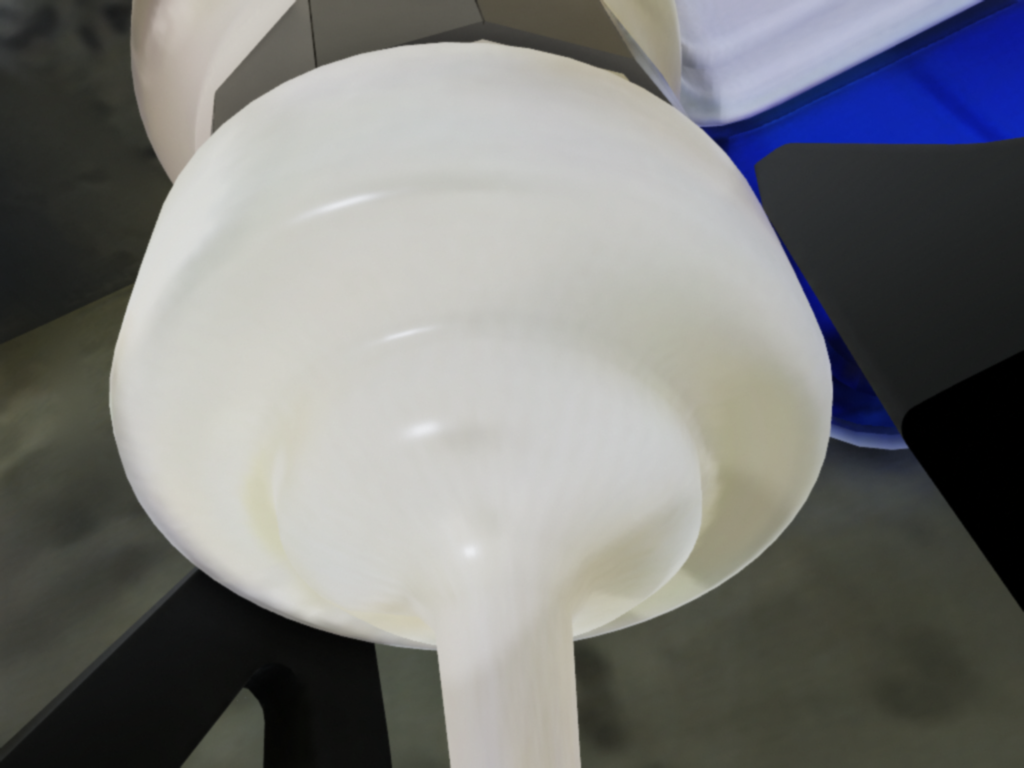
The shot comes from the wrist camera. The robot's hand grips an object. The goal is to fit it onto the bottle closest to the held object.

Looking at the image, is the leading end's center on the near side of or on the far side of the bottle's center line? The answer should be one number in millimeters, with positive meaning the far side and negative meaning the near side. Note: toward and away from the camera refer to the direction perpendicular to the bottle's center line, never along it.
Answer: -0.1

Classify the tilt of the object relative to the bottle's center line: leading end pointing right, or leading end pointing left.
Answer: right

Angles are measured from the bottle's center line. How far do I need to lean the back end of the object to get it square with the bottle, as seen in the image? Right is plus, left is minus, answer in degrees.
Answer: 6°

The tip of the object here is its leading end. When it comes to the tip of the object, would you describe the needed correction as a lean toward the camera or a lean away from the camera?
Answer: Toward

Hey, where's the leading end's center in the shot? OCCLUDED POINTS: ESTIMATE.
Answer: [479, 337]

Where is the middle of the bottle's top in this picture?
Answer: [470, 276]

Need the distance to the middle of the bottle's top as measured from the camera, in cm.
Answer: 8.2 cm

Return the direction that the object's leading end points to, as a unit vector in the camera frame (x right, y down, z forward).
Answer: [-0.09, -0.69, 0.72]

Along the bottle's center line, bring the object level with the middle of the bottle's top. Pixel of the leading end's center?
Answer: [463, 277]

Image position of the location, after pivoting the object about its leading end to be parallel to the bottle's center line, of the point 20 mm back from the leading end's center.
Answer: [527, 523]
